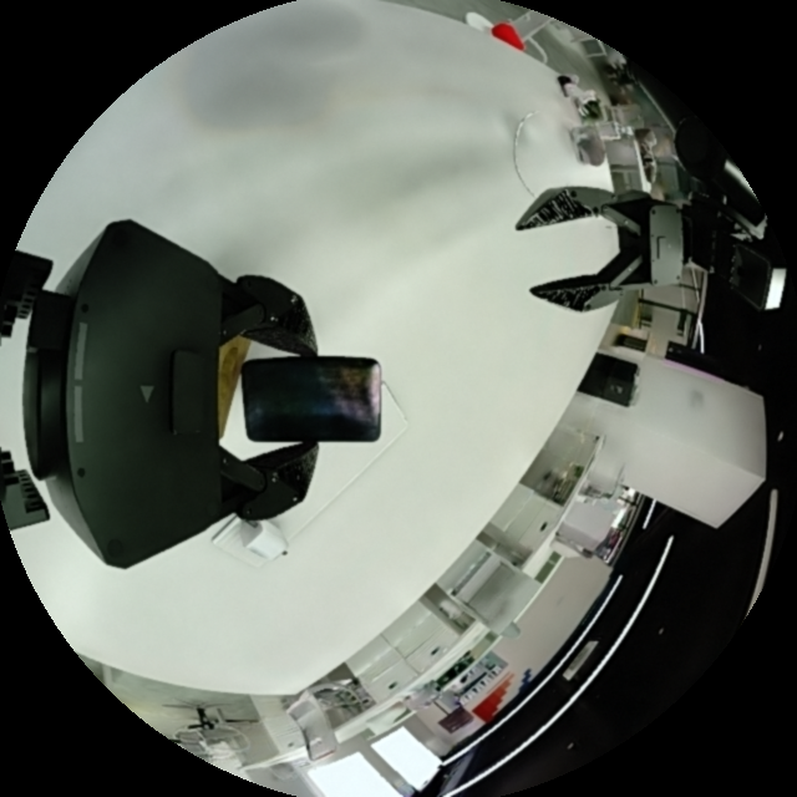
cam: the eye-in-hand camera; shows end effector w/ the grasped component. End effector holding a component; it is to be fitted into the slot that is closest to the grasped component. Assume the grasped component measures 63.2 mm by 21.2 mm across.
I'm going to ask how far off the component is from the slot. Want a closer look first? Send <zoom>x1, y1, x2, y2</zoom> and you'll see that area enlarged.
<zoom>120, 220, 420, 520</zoom>
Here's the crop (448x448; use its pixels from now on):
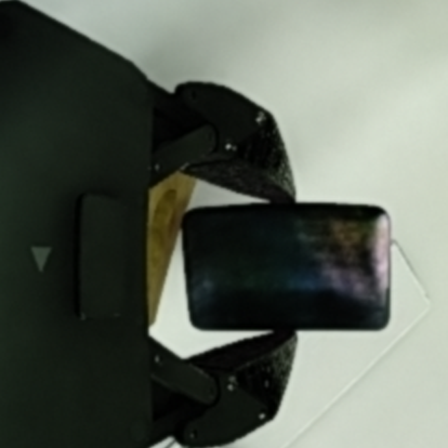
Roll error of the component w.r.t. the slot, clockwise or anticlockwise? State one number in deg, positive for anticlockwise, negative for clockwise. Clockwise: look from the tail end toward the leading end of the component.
2
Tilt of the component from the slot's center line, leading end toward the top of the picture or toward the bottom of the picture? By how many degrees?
down, 19 degrees
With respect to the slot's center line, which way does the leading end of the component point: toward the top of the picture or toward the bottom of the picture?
down
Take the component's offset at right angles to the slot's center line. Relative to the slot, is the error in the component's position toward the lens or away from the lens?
Away from the lens
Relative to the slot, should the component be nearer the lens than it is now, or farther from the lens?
Nearer
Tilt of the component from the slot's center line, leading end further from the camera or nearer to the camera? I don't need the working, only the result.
further
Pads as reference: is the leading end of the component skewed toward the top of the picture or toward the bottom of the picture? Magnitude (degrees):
0 degrees
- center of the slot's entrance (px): (150, 257)
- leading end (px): (185, 267)
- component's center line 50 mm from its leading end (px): (279, 267)
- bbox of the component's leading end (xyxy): [178, 214, 194, 319]
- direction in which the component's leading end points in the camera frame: [-0.99, 0.00, -0.13]
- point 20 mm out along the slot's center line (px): (186, 271)
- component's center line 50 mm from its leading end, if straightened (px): (275, 301)
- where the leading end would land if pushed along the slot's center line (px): (160, 257)
